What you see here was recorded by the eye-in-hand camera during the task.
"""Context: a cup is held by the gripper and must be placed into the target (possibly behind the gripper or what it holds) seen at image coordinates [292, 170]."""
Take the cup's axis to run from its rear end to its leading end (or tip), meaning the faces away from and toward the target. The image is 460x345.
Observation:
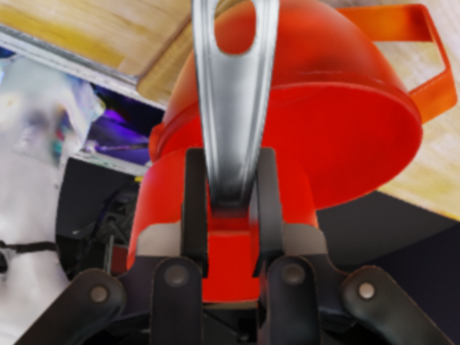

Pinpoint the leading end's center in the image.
(224, 194)
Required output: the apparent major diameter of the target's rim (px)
260 px
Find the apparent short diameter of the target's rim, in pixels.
123 px
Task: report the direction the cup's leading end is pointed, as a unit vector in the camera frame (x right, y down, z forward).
[0.02, -0.68, 0.73]
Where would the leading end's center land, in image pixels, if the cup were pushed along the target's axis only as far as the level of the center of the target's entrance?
(224, 179)
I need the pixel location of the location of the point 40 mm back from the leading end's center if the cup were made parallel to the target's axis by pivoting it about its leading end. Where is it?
(225, 271)
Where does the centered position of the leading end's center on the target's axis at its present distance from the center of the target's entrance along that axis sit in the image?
(294, 186)
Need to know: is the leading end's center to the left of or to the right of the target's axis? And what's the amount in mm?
Left, 35.3 mm
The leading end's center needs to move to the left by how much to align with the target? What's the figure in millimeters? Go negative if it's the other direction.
-35.3
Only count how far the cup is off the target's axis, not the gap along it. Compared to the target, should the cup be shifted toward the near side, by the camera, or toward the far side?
Toward the near side, 4.5 mm.
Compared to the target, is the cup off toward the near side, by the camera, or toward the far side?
Toward the far side, 4.5 mm.
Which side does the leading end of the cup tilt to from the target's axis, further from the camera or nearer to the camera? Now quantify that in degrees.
Further, 10°
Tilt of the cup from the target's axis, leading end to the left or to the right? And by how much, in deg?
Left, 1°
